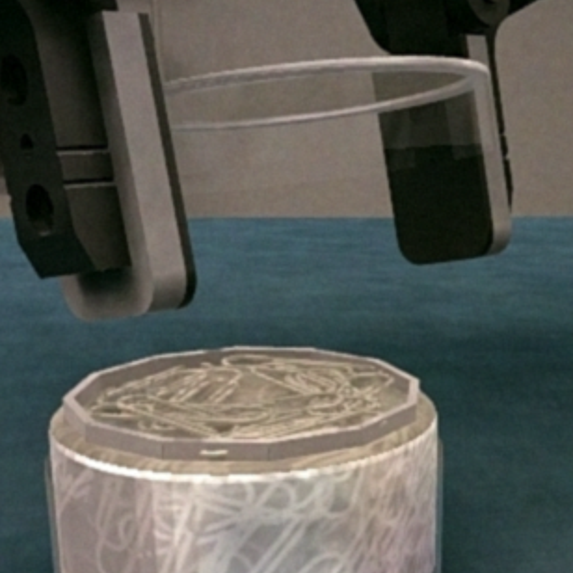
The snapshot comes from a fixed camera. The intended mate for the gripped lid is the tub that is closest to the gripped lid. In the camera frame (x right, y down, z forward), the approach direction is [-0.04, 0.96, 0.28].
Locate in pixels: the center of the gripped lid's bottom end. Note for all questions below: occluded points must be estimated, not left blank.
[304, 172]
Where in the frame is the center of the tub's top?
[249, 387]
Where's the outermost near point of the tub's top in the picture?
[245, 442]
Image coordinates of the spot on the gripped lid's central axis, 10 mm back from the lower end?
[294, 107]
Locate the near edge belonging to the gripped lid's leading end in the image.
[305, 157]
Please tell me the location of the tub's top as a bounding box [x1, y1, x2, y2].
[62, 347, 419, 441]
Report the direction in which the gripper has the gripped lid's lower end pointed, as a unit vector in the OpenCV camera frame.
[0.13, 0.98, 0.16]
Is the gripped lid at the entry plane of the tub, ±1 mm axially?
no
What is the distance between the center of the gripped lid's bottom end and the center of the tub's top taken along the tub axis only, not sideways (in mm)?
33.1 mm
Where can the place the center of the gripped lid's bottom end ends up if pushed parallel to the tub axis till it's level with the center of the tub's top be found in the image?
[308, 377]
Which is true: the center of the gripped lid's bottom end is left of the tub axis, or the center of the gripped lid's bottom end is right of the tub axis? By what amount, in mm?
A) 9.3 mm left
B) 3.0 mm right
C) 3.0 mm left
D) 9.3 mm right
D
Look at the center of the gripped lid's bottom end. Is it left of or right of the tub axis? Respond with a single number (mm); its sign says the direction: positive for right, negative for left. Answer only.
9.3
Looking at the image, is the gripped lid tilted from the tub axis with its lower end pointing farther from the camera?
no
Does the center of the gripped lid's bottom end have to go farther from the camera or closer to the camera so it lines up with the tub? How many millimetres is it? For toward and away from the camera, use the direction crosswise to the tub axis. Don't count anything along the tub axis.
closer, 5.4 mm
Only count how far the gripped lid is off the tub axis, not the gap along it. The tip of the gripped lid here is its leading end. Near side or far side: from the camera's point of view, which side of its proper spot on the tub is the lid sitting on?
Far side
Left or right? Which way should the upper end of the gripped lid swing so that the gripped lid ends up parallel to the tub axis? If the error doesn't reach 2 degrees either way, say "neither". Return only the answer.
right
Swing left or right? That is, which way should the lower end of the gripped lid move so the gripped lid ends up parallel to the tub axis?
left
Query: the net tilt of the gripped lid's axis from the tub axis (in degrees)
12 degrees
